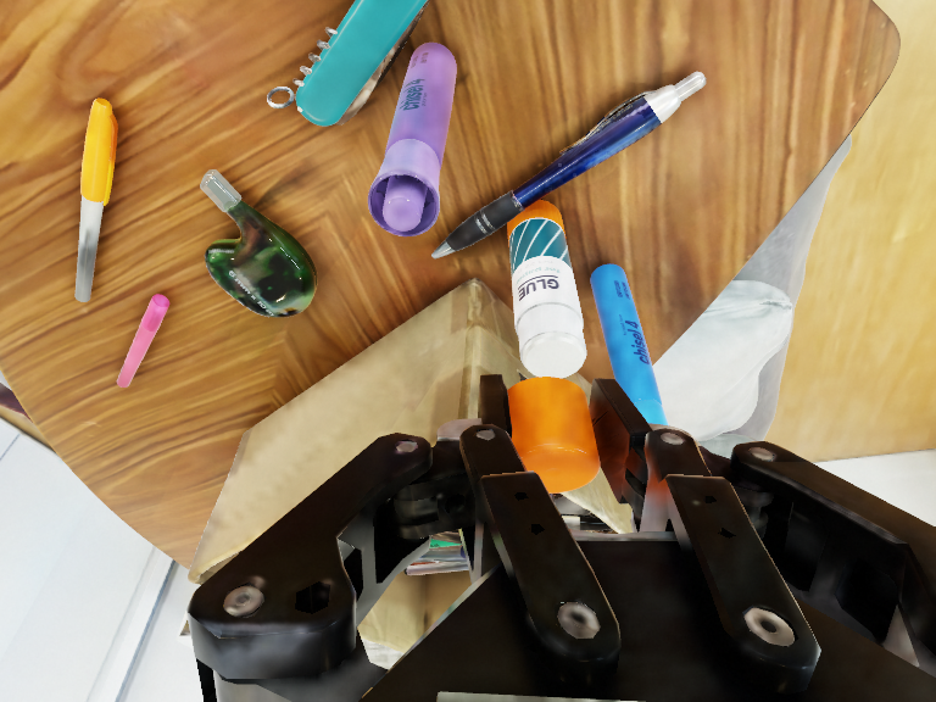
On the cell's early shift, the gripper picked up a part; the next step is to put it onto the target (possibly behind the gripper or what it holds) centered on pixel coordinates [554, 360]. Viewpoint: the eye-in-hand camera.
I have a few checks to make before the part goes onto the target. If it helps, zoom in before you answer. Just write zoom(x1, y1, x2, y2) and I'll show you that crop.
zoom(410, 270, 670, 530)
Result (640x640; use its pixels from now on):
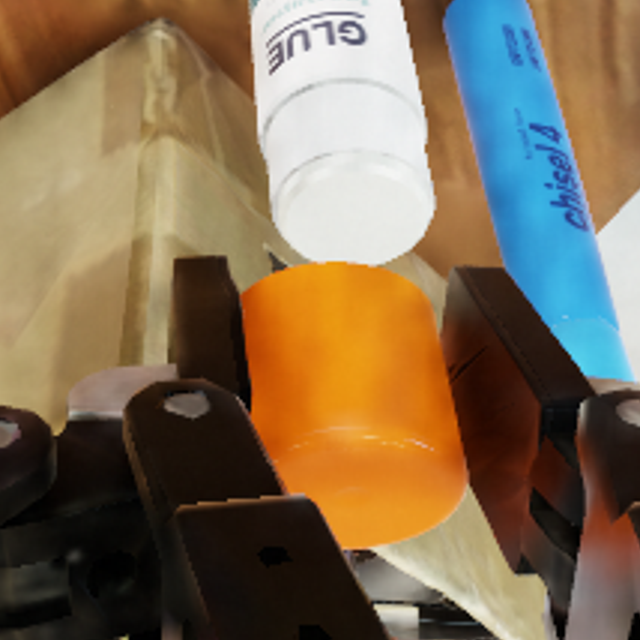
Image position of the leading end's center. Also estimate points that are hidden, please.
(327, 327)
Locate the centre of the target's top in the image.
(355, 222)
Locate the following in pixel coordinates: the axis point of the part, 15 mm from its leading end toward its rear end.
(339, 424)
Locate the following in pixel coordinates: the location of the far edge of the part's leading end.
(336, 387)
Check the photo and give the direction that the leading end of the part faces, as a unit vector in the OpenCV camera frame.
[0.01, -0.73, 0.68]
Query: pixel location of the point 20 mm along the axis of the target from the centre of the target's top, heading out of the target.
(368, 323)
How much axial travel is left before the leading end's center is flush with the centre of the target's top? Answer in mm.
28.6 mm
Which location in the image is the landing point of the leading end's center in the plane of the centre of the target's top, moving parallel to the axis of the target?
(313, 177)
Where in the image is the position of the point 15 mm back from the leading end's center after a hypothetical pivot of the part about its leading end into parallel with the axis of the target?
(337, 421)
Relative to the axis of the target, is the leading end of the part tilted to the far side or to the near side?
Near side
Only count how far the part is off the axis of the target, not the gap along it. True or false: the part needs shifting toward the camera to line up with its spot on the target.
False
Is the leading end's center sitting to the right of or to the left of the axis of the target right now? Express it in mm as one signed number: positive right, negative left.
-5.5
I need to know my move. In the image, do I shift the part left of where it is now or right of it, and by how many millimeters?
Right of it, 5.5 mm
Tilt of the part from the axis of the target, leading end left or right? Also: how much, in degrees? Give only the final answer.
Left, 1 degree
